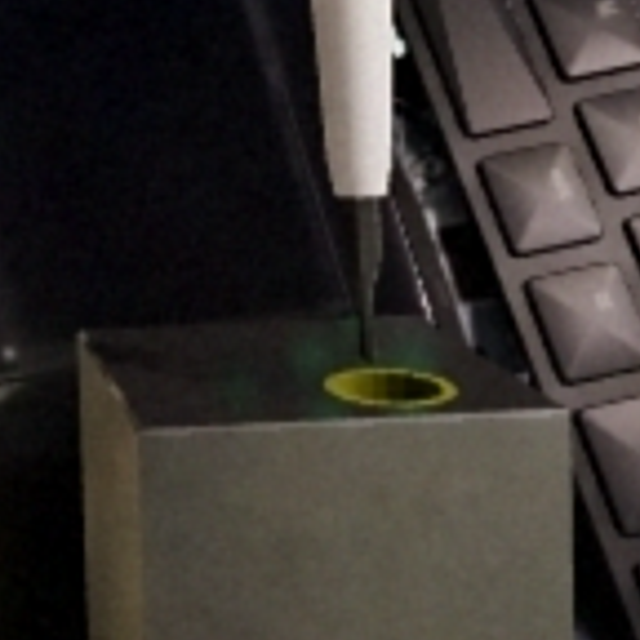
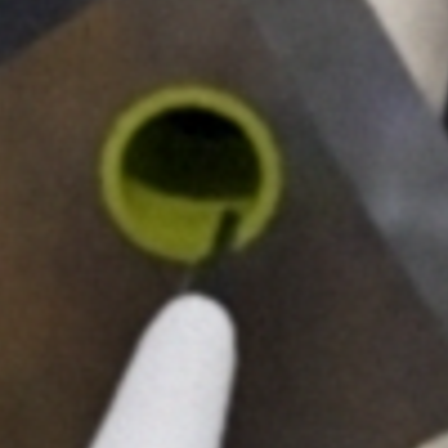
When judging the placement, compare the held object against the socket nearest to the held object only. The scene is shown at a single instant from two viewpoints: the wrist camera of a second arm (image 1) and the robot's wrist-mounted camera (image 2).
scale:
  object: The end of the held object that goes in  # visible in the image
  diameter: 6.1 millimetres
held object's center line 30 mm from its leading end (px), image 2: (170, 409)

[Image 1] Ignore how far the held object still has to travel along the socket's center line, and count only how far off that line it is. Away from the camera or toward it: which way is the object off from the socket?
toward

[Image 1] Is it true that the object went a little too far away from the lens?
No
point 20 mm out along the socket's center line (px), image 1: (385, 207)
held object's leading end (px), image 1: (368, 370)
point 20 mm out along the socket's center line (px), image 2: (164, 290)
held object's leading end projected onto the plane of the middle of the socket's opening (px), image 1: (368, 394)
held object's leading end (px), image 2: (233, 208)
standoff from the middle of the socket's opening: 2.6 mm
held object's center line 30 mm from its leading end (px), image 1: (356, 94)
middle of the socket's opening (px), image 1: (389, 386)

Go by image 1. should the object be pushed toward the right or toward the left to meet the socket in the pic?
toward the right

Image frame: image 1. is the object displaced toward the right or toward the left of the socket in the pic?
toward the left

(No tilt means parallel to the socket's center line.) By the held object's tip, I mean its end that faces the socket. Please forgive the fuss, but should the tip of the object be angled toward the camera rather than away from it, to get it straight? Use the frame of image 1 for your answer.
No

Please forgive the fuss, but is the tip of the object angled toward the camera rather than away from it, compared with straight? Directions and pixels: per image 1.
Yes
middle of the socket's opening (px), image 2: (190, 176)
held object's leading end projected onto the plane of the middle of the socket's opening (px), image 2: (236, 194)

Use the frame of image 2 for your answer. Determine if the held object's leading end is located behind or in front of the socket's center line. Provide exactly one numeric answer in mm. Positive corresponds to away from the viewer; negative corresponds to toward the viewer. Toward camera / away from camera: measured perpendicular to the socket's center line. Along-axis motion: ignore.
0.7

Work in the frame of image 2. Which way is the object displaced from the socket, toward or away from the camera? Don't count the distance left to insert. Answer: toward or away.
away

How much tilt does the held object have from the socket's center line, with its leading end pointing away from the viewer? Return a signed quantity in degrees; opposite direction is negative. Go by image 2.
-3
